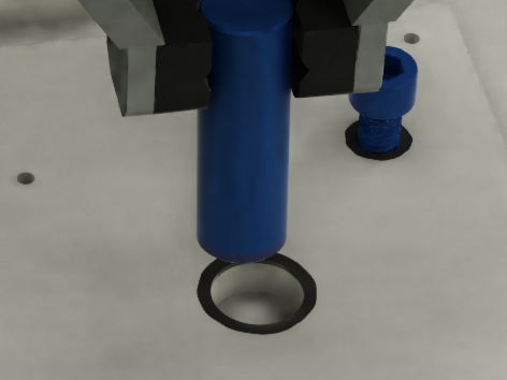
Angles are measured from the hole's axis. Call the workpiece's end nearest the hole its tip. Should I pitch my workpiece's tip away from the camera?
Yes.
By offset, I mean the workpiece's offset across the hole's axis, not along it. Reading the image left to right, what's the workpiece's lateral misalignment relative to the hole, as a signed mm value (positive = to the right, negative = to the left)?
-3.4 mm
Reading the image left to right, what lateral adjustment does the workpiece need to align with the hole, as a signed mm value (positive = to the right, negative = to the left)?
+3.4 mm
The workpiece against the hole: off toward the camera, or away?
toward the camera
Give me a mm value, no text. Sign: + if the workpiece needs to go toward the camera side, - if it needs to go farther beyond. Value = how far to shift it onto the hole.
-4.7
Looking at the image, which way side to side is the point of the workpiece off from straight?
Right
